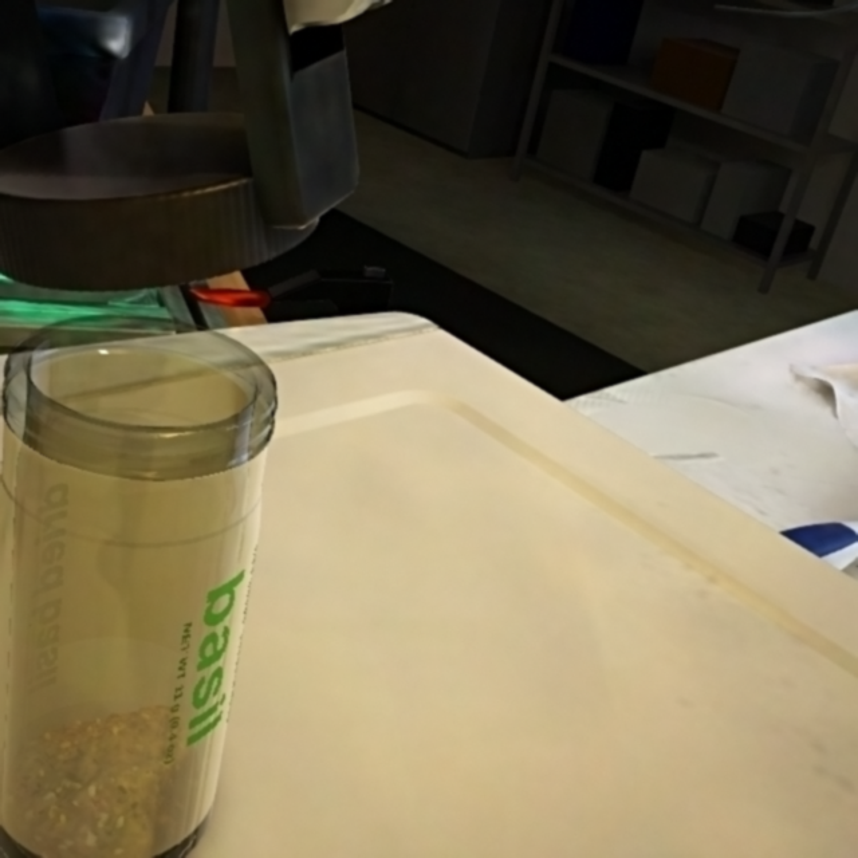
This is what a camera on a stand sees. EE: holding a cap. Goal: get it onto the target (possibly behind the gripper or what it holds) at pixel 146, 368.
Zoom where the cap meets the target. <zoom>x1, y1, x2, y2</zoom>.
<zoom>0, 90, 450, 540</zoom>
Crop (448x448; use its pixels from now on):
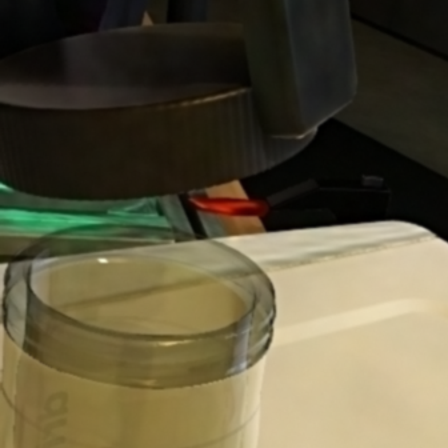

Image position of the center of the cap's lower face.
[156, 141]

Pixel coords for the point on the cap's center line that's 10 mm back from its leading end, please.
[145, 79]

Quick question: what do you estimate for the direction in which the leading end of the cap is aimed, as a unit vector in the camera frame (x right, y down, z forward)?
[0.05, 0.88, 0.48]

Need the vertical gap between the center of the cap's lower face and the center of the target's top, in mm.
25.8

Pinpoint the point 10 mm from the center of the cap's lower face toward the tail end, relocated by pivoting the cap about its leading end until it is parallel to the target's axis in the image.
[162, 80]

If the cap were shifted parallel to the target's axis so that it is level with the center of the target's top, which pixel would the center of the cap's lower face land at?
[142, 285]

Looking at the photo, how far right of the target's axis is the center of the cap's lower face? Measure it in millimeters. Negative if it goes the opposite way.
-0.4

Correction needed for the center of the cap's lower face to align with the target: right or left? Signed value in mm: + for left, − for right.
-0.4

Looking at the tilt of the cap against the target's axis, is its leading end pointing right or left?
Right

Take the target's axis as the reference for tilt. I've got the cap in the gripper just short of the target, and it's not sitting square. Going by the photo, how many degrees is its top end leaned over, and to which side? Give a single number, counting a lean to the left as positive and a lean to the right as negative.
15°

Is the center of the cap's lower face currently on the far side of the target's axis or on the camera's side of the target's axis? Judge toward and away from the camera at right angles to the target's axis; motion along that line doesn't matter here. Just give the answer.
Camera's side

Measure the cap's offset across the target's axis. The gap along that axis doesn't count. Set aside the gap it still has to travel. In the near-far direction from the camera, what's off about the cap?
It's too near the camera.
